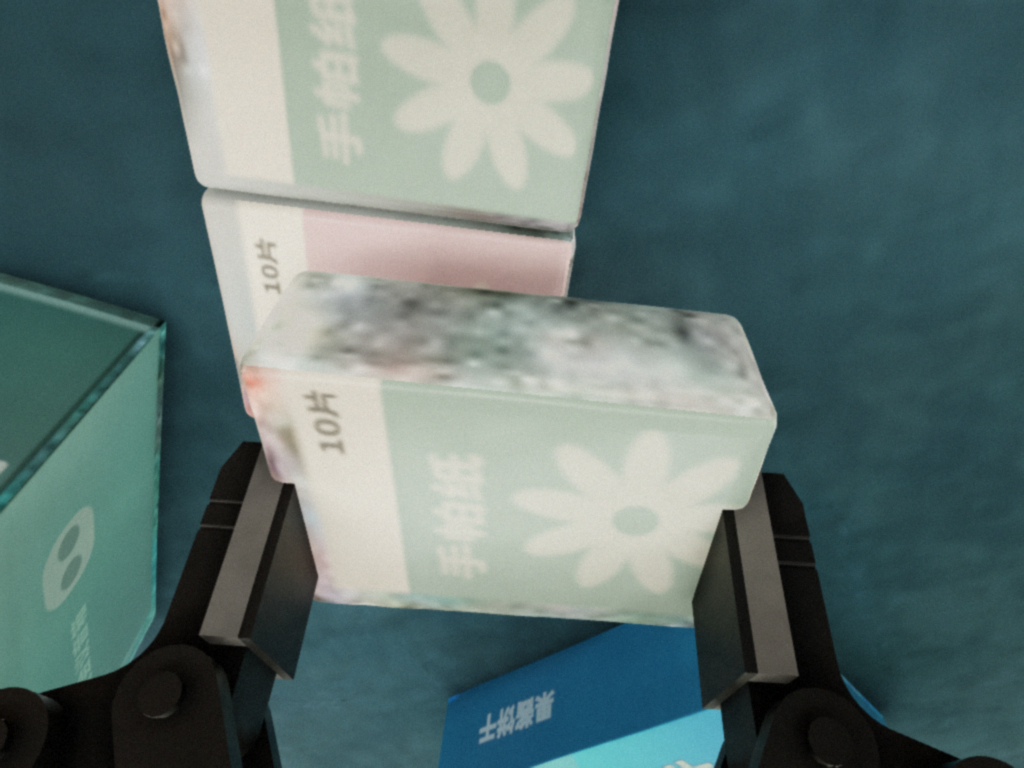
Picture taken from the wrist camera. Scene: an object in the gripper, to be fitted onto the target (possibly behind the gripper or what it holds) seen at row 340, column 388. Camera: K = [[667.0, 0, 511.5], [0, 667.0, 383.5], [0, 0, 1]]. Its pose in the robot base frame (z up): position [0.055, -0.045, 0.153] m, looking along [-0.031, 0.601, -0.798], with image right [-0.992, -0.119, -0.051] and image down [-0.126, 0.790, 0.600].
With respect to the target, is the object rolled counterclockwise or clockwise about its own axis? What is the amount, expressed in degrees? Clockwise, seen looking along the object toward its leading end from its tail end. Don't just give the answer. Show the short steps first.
Across its leading end, its midline runs from (323,393) to (709,416)
Matched to the target, that would run from (321,383) to (706,425)
So it's rolled about 4° counterclockwise
Answer: counterclockwise, 4°
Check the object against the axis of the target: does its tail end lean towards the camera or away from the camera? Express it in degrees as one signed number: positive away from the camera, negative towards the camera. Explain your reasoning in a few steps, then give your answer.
If it were straight, the object would be seen about 39° from end-on
It's seen about 40° from end-on
Its tail end leans 40 - 39 = 1° away from the camera, so its leading end points towards the camera
Answer: 1
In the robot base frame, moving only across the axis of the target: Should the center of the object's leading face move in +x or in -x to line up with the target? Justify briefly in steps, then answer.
Move right ≈ -26.6 mm, along [-0.99, 0.11, 0.00]
Move away from the camera ≈ 6.8 mm, along [0.11, 0.99, 0.00]
x: -26.6 × -0.99 + 6.8 × 0.11 = 27.1 mm
Answer: +x
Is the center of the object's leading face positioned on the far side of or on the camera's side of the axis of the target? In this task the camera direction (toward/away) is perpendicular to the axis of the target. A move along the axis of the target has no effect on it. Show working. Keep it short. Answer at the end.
Leading end at (514,404), target at (388,340)
Gap along the axis ≈ 20.5 mm
Pushed straight on, it lands at (519,342)
Its miss has a component of 27.0 px towards the camera
Scale that way ≈ 3.98 px/mm
Offset = 27.0 / 3.98 = 6.8 mm
Answer: camera's side
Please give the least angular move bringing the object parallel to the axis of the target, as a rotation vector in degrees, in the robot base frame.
[1, 0, 0]
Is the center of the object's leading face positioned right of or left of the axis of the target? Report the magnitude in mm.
right, 26.6 mm
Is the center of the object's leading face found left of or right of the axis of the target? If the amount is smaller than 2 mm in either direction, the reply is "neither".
right
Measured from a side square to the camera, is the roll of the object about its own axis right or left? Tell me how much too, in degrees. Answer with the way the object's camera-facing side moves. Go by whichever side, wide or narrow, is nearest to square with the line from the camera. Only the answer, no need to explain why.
left, 2°
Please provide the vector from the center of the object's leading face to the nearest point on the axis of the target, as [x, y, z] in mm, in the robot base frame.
[27.2, 3.8, 0.0]
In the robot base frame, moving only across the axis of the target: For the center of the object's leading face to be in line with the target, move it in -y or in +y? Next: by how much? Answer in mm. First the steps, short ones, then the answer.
Move right ≈ -26.6 mm, along [-0.99, 0.11, 0.00]
Move away from the camera ≈ 6.8 mm, along [0.11, 0.99, 0.00]
y: -26.6 × 0.11 + 6.8 × 0.99 = 3.8 mm
Answer: +y, 3.8 mm
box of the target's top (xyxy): [198, 199, 573, 452]
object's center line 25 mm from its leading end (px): (506,509)
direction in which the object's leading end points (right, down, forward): [0.06, -0.62, 0.78]
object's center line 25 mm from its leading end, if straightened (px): (506,506)
